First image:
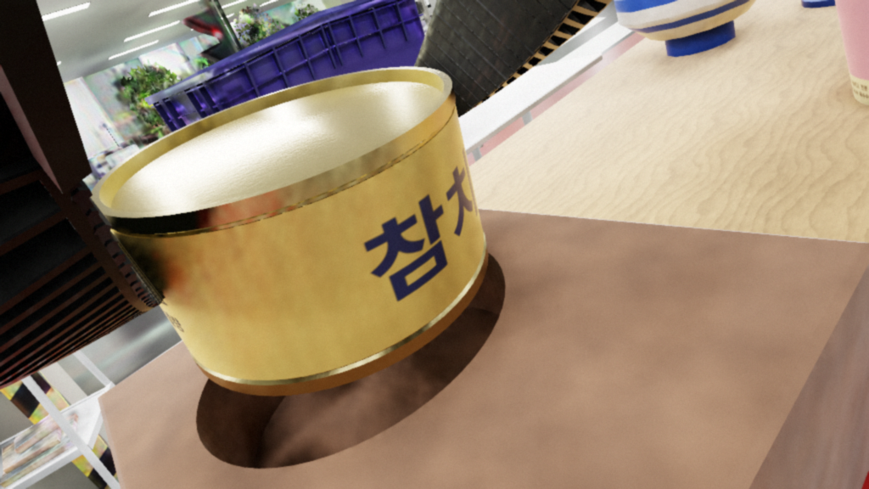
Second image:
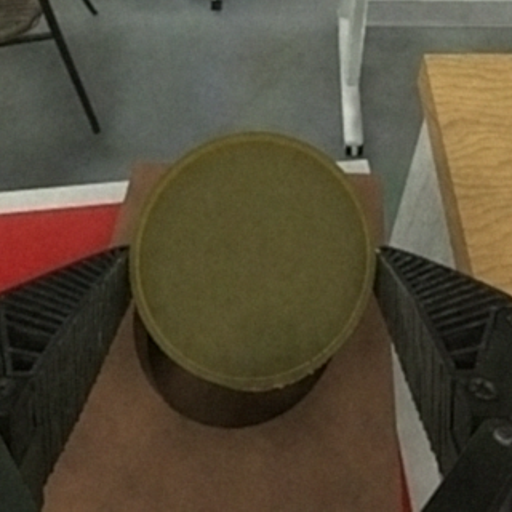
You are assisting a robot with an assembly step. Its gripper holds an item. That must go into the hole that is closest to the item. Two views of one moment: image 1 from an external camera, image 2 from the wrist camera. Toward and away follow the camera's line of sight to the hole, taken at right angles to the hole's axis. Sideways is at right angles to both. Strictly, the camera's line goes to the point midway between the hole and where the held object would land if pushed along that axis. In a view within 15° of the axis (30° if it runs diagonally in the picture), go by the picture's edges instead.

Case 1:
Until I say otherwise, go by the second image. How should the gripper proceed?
Tilt the item's back end 10° farther from the camera, pivoting on its bottom. Move the item 9.7 mm left and 6.6 mm closer to the camera. Then push it straight in.
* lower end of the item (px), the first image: [340, 277]
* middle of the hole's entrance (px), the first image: [350, 327]
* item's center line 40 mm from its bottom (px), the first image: [278, 125]
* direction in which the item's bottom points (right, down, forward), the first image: [0.23, 0.83, 0.51]
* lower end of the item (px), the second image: [257, 270]
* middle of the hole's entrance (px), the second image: [237, 303]
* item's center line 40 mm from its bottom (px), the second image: [252, 243]
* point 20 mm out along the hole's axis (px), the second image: [231, 283]
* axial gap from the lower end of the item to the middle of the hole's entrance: 7.6 mm
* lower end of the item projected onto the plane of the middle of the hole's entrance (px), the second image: [258, 278]
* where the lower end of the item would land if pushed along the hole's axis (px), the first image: [353, 301]
